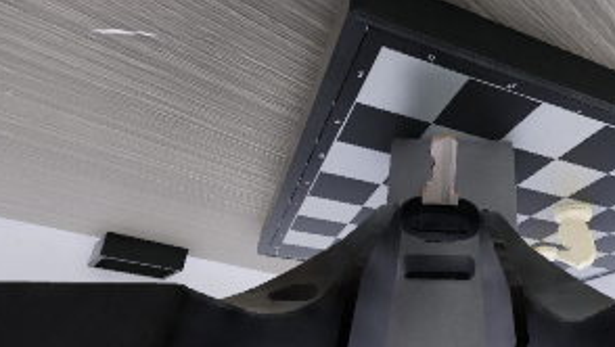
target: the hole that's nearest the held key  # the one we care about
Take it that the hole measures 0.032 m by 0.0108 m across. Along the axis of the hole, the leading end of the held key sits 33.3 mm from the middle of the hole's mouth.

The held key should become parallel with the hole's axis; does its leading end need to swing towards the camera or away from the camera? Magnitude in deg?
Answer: away, 1.4°
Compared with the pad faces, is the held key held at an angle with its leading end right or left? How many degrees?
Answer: left, 1.2°
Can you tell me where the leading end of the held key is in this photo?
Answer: [439, 235]
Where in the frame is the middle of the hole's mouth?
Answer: [437, 266]
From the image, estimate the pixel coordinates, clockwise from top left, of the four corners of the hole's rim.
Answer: [400, 253], [475, 255], [475, 280], [398, 278]
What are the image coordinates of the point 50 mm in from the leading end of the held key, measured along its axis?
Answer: [440, 165]
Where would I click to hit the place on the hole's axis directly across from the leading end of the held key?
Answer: [437, 240]
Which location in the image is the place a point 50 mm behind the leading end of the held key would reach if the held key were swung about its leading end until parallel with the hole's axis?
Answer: [440, 169]
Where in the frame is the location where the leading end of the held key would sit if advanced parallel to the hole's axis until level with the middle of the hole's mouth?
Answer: [438, 262]
